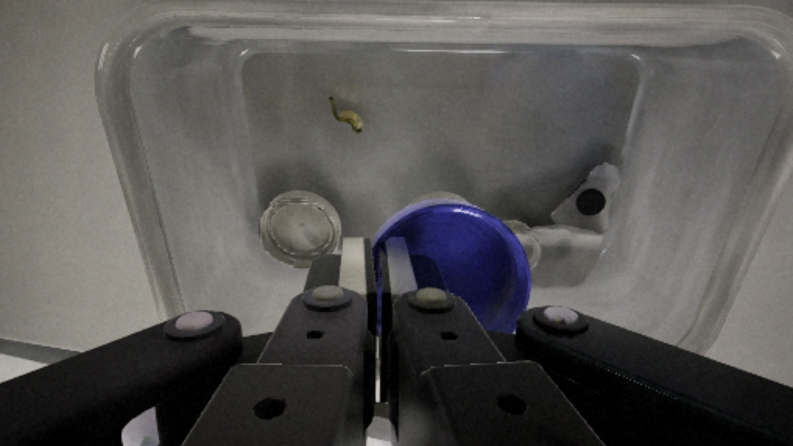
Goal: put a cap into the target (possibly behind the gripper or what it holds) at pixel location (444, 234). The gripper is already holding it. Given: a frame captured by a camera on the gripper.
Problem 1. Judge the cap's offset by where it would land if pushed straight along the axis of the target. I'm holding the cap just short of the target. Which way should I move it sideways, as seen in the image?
Right.
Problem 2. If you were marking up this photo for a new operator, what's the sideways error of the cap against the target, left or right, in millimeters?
Left, 2.9 mm
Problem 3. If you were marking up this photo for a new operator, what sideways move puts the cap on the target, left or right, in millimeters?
Right, 2.9 mm
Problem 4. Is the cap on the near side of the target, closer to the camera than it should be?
No
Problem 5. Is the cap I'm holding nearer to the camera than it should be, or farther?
It's farther than it should be.
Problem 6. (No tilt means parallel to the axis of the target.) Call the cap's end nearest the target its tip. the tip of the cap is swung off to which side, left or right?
left
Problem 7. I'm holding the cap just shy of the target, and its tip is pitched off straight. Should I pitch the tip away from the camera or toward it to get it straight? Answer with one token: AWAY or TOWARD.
TOWARD
